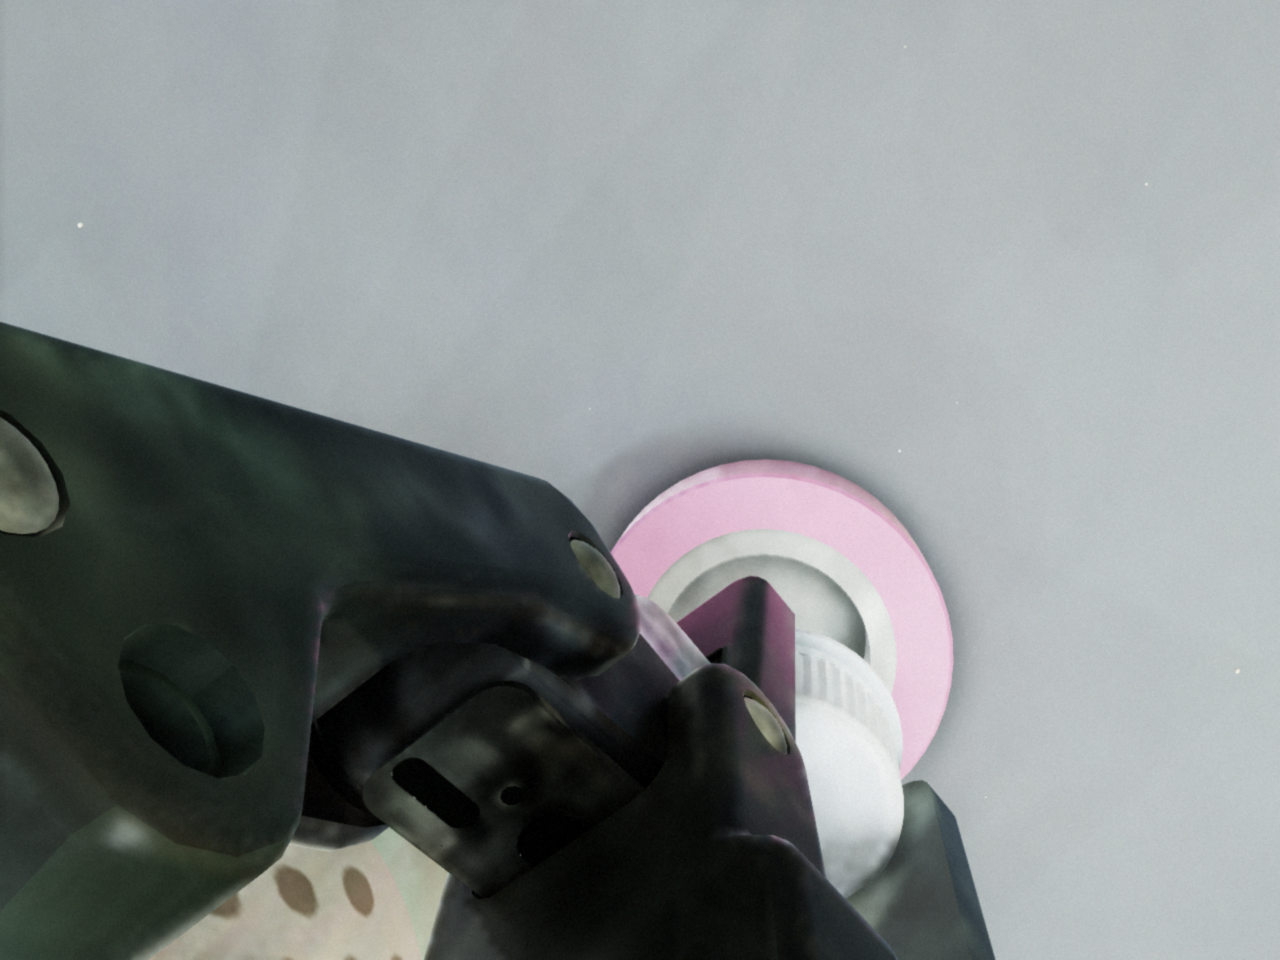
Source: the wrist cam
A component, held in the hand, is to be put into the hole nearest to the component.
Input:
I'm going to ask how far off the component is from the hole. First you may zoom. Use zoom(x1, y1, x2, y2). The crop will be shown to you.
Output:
zoom(560, 510, 990, 940)
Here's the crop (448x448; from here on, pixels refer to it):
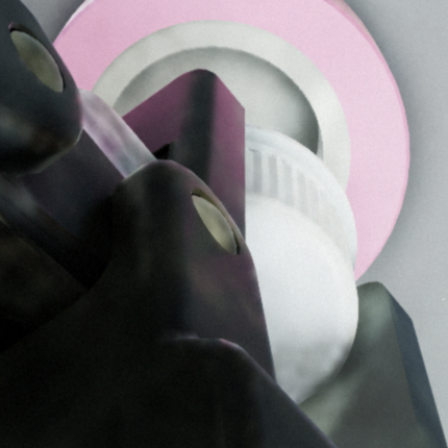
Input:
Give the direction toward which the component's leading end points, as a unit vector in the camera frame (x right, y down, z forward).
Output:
[0.11, -0.26, 0.96]
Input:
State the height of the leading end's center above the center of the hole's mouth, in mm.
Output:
32.4 mm
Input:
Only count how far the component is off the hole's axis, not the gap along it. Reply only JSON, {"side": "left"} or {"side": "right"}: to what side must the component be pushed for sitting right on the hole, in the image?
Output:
{"side": "left"}
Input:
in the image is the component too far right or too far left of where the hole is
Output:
too far right
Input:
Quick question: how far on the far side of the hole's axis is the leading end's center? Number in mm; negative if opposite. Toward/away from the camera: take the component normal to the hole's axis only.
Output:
0.1
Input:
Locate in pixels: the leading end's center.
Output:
[227, 237]
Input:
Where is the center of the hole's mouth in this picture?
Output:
[212, 154]
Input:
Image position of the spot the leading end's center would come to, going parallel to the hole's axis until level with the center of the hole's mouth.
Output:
[228, 155]
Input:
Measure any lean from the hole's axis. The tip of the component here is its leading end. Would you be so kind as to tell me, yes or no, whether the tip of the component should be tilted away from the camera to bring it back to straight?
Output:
Yes
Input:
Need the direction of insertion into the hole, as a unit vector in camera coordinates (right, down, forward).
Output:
[0.11, -0.14, 0.98]
